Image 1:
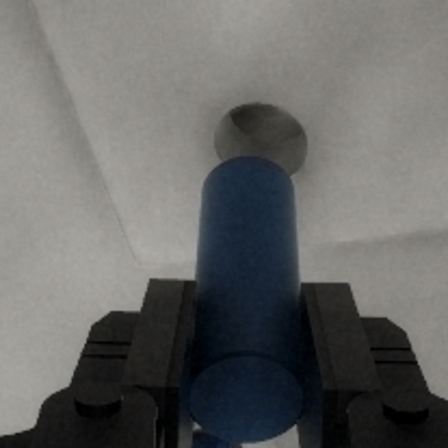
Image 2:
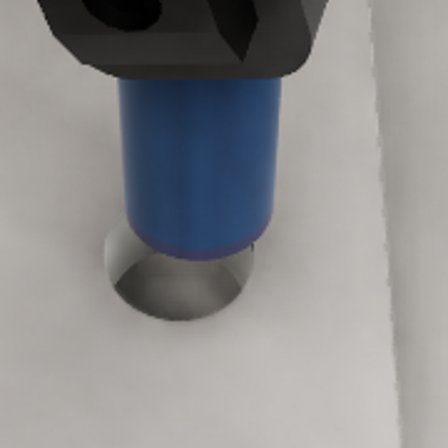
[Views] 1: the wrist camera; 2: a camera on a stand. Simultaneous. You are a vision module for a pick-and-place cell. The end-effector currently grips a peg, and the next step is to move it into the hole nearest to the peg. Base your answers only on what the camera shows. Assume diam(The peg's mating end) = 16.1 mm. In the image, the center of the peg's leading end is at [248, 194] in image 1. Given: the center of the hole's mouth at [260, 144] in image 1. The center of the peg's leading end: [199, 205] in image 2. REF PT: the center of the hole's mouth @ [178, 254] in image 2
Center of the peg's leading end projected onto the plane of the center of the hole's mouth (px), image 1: [258, 155]
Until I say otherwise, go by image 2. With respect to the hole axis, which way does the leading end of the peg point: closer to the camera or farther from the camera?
Closer
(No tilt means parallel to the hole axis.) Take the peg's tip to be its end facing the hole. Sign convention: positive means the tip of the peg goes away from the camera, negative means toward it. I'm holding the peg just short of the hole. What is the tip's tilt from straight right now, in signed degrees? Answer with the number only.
-9
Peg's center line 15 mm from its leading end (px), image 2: [197, 106]
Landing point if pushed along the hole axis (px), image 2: [197, 262]
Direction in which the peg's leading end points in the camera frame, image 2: [-0.01, 0.57, 0.82]
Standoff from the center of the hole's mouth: 12.4 mm
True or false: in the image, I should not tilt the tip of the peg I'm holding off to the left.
False
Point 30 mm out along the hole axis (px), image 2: [180, 100]
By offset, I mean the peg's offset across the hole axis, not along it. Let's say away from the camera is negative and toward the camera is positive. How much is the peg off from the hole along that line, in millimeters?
+0.9 mm
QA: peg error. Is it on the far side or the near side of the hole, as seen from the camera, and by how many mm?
Near side, 0.9 mm
